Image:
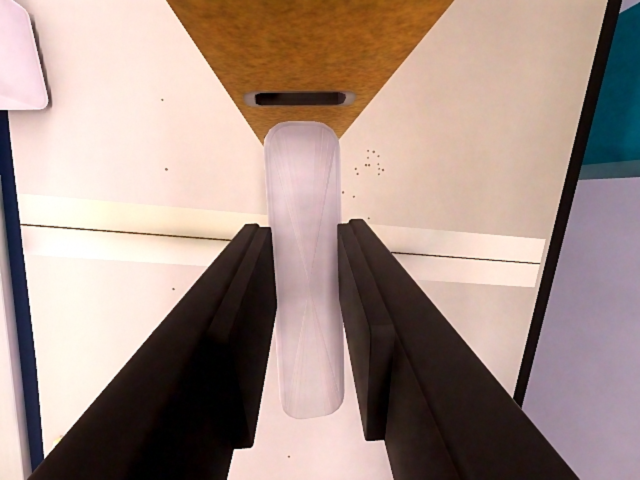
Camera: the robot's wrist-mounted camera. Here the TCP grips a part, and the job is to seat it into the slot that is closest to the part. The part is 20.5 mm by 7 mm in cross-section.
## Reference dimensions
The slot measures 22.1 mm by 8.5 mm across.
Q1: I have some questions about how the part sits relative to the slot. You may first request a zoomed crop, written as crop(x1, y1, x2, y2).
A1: crop(130, 30, 470, 370)
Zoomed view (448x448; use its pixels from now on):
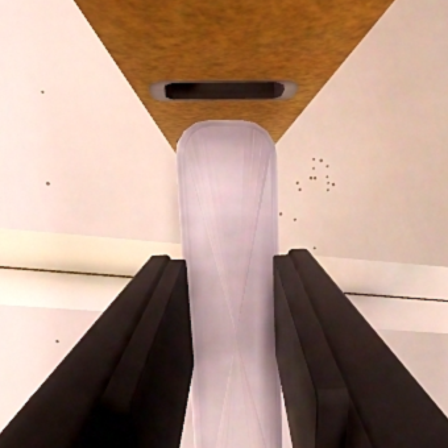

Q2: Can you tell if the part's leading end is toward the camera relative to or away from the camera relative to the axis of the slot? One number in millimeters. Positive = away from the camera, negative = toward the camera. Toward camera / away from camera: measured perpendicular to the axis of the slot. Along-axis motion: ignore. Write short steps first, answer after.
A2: Leading end at (225, 120), slot at (224, 91)
Gap along the axis ≈ 3.8 mm
Pushed straight in, it lands at (224, 100)
Its miss has a component of 9.0 px away from the camera
Scale that way ≈ 1.77 px/mm
Offset = 9.0 / 1.77 = 5.1 mm
Final answer: 5.1

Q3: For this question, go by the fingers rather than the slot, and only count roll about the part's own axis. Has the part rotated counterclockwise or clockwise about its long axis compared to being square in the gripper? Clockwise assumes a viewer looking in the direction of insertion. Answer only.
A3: Clockwise

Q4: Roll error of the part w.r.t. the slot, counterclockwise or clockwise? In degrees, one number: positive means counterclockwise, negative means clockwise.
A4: -3

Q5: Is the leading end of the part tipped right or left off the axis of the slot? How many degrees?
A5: 0°

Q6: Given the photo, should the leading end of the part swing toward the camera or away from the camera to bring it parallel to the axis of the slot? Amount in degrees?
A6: 0°

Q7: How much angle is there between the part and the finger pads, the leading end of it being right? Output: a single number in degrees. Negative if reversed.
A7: 1

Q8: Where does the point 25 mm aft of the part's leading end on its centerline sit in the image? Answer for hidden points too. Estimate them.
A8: (230, 246)

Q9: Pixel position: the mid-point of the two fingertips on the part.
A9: (232, 304)

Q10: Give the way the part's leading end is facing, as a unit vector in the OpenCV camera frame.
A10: [-0.03, -0.98, -0.17]

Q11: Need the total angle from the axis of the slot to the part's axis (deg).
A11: 1
